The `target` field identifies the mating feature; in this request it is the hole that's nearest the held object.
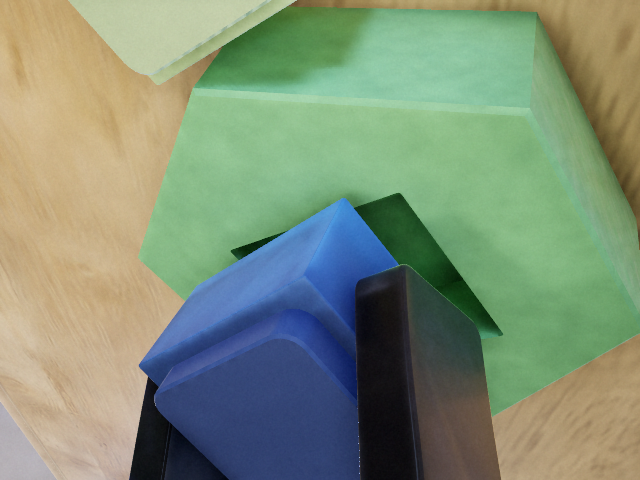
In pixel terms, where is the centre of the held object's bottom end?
(328, 319)
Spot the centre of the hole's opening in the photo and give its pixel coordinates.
(364, 292)
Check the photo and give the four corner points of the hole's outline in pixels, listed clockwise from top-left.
(229, 250), (400, 191), (504, 335), (339, 363)
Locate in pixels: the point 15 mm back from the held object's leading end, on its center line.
(300, 388)
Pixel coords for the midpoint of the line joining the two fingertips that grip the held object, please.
(307, 331)
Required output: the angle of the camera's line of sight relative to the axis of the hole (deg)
52
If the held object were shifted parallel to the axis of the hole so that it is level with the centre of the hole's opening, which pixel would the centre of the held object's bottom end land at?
(339, 285)
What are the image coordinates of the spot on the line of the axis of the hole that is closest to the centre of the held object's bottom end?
(354, 326)
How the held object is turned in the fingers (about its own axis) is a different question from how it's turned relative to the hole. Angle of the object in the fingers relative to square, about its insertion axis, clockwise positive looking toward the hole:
-7°
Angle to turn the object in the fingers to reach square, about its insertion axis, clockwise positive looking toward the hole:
+7°
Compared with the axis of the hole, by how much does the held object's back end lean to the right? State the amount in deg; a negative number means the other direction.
-3
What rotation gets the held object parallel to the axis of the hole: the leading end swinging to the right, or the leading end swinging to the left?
left
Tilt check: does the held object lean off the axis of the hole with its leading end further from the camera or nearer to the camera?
further
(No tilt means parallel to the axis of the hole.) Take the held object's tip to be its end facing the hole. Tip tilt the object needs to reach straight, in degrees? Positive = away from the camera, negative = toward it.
-13°
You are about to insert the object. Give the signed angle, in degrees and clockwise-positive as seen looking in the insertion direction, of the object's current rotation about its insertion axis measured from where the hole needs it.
-7°
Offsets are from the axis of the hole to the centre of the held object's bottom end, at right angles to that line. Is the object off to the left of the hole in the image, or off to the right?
It's off to the left.
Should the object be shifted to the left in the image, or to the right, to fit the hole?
It should be shifted to the right.
